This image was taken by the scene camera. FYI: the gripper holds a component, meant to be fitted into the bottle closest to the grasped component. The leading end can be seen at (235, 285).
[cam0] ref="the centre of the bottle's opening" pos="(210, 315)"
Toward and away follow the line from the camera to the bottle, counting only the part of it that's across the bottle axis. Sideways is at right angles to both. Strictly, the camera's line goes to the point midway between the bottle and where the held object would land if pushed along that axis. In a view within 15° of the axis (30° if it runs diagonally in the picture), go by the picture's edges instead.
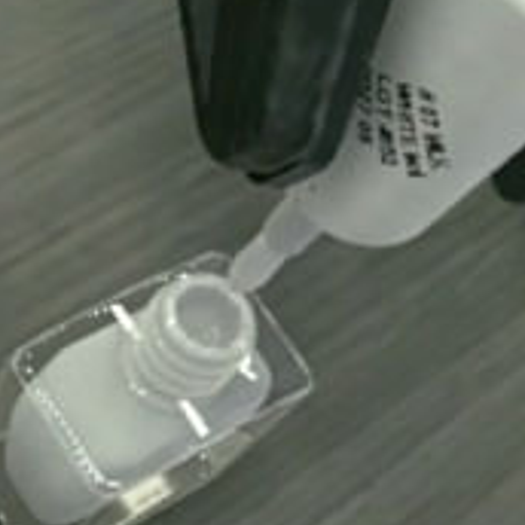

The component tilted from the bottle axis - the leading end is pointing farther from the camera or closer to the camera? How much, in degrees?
Farther, 5 degrees

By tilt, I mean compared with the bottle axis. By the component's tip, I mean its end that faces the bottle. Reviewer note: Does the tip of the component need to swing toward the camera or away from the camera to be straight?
The tip needs to swing 5° toward the camera.
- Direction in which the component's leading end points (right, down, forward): [-0.29, 0.28, 0.91]
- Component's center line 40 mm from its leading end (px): (438, 75)

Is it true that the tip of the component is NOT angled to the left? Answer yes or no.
no

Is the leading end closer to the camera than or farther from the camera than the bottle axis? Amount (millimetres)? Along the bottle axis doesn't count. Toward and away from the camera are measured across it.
Farther, 0.1 mm
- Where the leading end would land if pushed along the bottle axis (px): (211, 315)
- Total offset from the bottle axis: 0.2 mm
